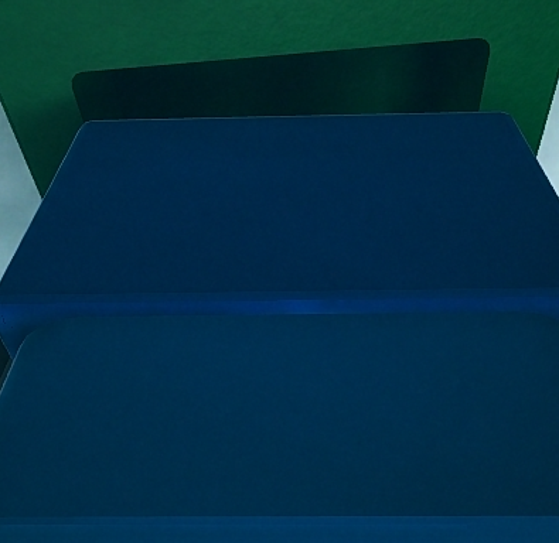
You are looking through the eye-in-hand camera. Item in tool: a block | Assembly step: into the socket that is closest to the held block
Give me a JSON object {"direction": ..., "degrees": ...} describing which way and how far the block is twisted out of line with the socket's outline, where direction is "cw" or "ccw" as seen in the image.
{"direction": "cw", "degrees": 2}
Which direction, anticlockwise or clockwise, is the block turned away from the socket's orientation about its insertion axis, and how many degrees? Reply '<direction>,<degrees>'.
clockwise,2
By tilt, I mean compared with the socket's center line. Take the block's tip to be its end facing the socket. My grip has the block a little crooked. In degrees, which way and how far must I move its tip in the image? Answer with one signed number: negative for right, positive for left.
4°
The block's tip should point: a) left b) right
a
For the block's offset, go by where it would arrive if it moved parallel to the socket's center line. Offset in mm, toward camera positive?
-1 mm
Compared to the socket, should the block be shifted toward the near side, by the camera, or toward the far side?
Toward the near side, 1 mm.
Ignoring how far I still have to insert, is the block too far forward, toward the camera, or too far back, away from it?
It's too far back.
